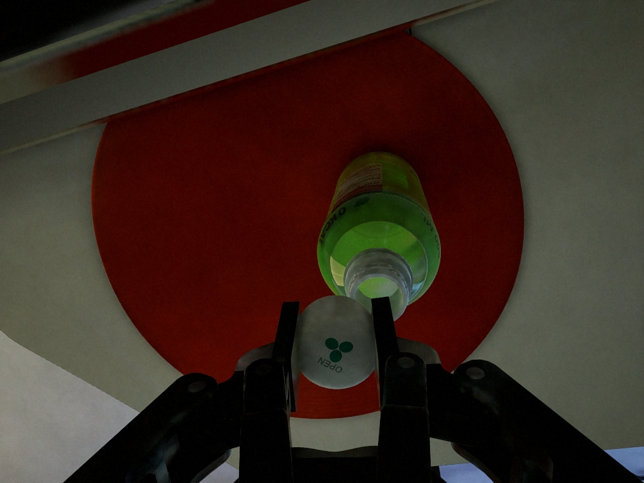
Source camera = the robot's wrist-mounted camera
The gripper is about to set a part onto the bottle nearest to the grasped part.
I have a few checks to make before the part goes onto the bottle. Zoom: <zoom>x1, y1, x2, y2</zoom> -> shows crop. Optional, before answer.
<zoom>220, 220, 440, 440</zoom>
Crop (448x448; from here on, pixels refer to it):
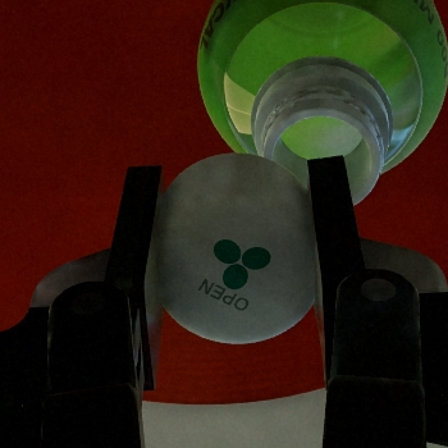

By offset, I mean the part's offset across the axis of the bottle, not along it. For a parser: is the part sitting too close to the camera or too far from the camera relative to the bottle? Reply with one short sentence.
It is too far from the camera.

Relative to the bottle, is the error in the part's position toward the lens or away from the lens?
Away from the lens

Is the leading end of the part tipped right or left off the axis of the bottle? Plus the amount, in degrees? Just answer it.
5° left

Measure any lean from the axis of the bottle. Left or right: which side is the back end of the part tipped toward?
Right
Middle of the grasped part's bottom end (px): x=236, y=223
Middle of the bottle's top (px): x=321, y=162
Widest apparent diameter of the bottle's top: 119 px
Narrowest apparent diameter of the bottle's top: 105 px
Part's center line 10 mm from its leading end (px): x=236, y=250
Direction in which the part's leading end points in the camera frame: [0.02, -0.31, 0.95]

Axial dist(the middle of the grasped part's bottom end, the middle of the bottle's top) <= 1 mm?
No
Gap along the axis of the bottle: 27.8 mm
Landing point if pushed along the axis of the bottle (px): x=247, y=159
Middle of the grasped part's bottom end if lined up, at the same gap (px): x=321, y=227
